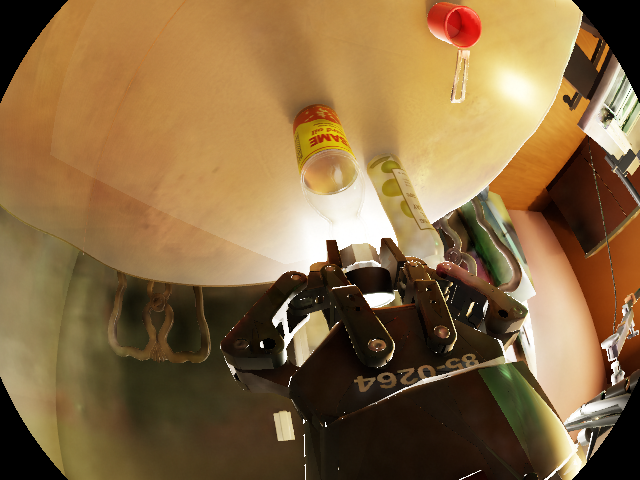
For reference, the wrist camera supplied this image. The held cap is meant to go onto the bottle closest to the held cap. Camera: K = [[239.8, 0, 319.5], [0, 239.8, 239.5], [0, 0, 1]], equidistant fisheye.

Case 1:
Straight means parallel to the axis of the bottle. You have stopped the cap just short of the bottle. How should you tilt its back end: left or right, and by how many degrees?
Right, 5°
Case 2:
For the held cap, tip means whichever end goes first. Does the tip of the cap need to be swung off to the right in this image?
No.
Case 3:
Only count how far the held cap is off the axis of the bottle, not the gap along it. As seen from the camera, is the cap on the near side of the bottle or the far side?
near
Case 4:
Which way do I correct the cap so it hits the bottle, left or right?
left
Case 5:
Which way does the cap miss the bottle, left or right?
right
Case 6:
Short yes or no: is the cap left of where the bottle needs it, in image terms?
No
